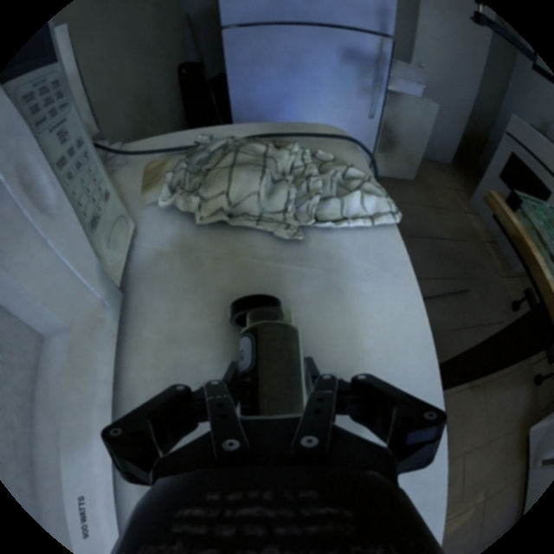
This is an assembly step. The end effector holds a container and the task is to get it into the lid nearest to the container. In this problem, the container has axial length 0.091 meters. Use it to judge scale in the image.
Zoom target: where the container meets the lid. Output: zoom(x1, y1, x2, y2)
zoom(210, 270, 400, 460)
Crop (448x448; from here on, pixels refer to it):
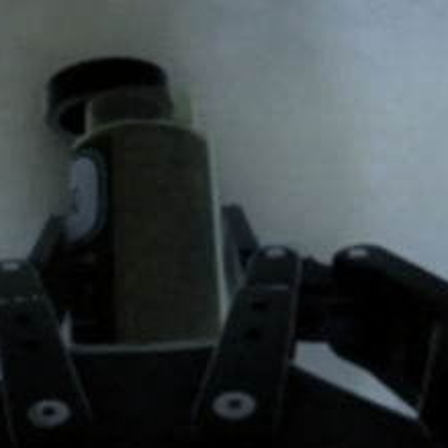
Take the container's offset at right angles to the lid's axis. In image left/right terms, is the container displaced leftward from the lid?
No
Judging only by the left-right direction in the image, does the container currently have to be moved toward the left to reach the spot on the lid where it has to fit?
Yes
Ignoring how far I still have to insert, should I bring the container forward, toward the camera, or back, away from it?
I should bring it back.
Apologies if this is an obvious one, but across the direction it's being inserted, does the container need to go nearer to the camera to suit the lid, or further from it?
further
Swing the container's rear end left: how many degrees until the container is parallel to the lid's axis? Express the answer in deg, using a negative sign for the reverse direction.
-6
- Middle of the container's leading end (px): [141, 108]
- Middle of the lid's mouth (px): [110, 118]
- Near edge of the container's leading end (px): [139, 84]
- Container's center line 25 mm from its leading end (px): [143, 183]
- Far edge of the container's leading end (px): [142, 127]
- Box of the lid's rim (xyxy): [59, 95, 160, 137]
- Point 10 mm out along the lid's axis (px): [113, 145]
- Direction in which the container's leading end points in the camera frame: [-0.04, -0.84, 0.54]
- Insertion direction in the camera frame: [-0.14, -0.83, 0.54]
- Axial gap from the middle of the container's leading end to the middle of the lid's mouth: 2.4 mm
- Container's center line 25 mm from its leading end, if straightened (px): [151, 182]
